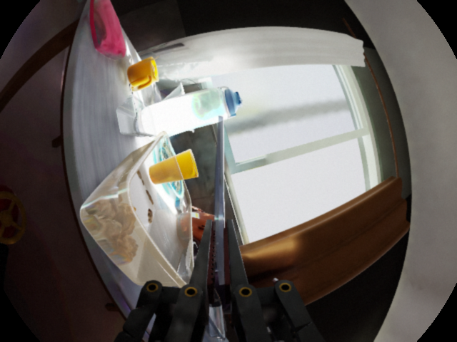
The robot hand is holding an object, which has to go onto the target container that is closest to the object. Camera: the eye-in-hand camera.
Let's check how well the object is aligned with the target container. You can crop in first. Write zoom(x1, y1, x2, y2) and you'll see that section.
zoom(0, 60, 280, 340)
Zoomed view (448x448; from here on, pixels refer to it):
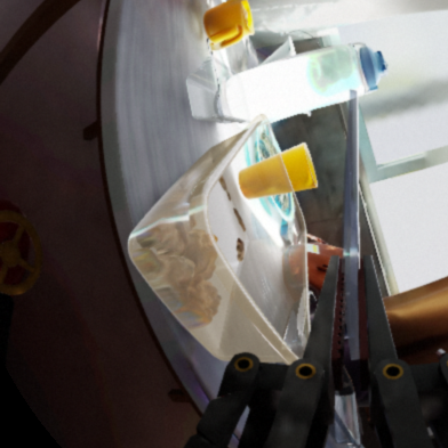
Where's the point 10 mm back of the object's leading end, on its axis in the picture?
[358, 214]
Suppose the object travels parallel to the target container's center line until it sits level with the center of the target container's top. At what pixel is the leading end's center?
[282, 232]
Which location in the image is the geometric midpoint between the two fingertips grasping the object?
[351, 276]
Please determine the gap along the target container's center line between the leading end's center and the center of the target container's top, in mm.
68.3 mm
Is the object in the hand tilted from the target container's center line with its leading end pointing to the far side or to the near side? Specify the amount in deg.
Far side, 1.1°
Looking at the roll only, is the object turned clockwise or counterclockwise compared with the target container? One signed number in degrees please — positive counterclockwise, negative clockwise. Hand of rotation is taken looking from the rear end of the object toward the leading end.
+13.9
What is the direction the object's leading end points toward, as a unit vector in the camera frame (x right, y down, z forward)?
[-1.00, 0.01, -0.04]
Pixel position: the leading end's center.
[348, 214]
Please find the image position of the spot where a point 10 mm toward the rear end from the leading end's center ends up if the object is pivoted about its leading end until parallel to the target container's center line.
[357, 211]
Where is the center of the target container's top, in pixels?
[278, 219]
